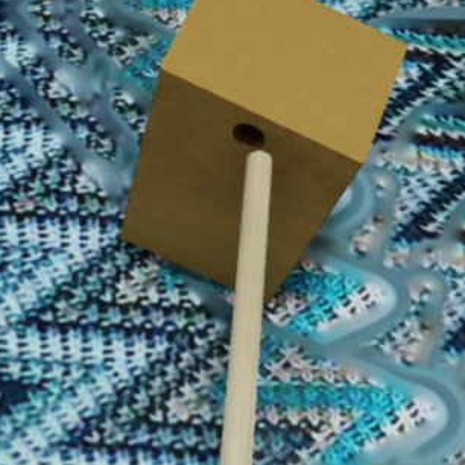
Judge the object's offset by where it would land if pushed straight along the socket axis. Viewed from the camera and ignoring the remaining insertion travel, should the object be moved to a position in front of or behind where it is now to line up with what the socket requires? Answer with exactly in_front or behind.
behind

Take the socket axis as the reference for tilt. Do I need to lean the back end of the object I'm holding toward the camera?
No.

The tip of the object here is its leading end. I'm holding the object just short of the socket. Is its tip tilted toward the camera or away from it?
Away from the camera.

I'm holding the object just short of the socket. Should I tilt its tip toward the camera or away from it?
Toward the camera.

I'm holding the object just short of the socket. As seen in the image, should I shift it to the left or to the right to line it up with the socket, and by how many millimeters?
To the left, 4.3 mm

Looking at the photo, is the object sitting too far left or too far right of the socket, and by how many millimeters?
Too far right, 4.3 mm

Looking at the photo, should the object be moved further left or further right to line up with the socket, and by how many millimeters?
Further left, 4.3 mm

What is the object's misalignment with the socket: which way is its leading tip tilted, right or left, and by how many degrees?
Left, 15 degrees
